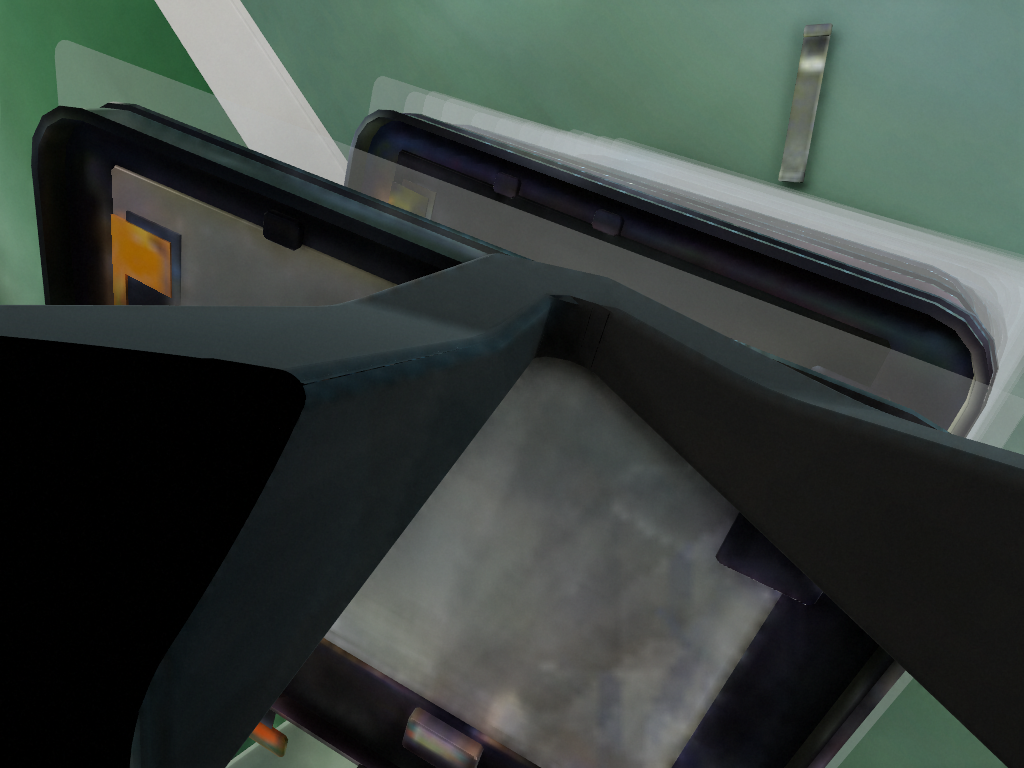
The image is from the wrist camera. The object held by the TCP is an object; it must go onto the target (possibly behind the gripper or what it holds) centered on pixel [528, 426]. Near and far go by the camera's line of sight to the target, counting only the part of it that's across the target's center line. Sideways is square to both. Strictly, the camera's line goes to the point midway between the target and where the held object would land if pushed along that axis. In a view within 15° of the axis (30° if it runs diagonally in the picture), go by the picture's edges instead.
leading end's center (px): x=399, y=525
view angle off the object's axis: 48°
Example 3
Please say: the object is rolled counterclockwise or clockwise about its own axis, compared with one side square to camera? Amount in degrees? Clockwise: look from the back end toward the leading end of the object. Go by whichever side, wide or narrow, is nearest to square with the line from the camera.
counterclockwise, 24°
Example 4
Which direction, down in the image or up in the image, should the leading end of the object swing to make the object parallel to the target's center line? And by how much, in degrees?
down, 14°
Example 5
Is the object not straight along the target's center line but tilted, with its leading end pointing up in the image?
yes
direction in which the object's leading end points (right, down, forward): [0.39, -0.37, 0.84]
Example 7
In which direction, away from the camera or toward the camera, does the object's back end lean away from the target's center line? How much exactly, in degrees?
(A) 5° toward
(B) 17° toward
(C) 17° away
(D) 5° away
A
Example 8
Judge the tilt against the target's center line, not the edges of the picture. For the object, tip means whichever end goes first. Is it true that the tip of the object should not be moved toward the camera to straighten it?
No
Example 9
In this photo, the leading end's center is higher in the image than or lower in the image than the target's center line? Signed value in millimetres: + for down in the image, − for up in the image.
5.9
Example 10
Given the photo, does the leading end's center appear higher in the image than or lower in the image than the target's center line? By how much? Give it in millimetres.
lower, 5.9 mm
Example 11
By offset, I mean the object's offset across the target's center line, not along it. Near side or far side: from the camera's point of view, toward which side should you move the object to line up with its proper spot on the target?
Near side
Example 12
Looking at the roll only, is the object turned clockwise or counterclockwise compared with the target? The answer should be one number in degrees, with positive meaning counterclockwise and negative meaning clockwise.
-2
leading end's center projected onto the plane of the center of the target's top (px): x=531, y=459
